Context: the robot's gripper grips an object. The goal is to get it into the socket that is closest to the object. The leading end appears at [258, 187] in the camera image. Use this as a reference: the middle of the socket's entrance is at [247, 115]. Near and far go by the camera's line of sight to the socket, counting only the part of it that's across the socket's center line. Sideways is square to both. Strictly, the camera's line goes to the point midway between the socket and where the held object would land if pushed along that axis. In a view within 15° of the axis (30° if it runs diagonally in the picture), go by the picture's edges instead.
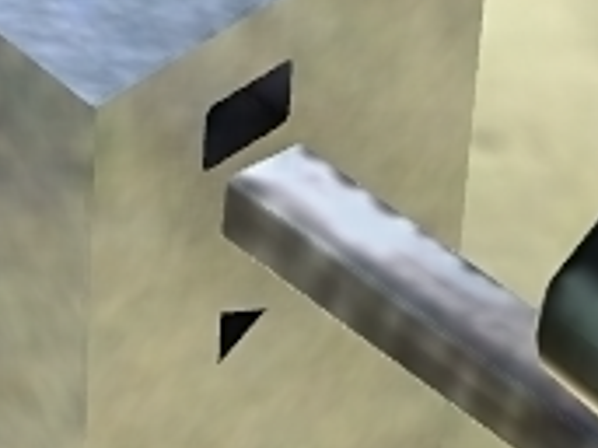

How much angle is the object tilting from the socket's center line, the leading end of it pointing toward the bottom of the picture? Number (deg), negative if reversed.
2
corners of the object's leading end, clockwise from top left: [222, 176], [300, 137], [293, 197], [215, 236]
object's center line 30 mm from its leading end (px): [516, 372]
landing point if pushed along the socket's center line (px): [215, 153]
